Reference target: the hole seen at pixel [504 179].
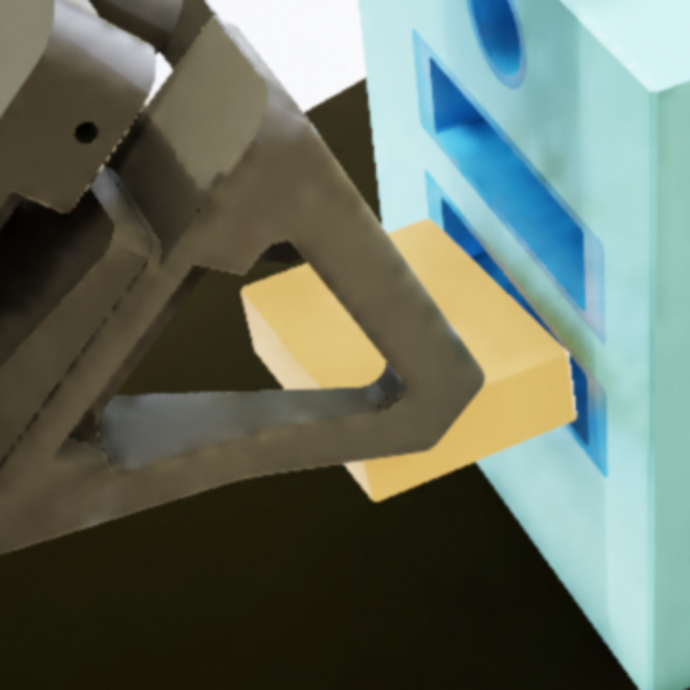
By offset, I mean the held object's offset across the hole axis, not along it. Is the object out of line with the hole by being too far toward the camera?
No

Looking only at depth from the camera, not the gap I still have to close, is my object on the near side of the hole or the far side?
It's on the far side.

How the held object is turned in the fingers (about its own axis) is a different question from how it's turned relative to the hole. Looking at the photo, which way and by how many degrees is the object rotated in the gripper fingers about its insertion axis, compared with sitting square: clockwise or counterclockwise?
counterclockwise, 8°

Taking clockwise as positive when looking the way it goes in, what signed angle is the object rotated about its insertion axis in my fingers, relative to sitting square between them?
-8°

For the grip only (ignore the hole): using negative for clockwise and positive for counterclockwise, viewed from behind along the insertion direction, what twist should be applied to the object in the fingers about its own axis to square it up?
-8°

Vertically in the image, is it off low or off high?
Low

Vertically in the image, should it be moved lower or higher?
Higher

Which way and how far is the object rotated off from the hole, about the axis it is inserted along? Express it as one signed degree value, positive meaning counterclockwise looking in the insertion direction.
+9°

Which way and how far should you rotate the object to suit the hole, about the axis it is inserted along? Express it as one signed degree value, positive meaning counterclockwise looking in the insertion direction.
-9°
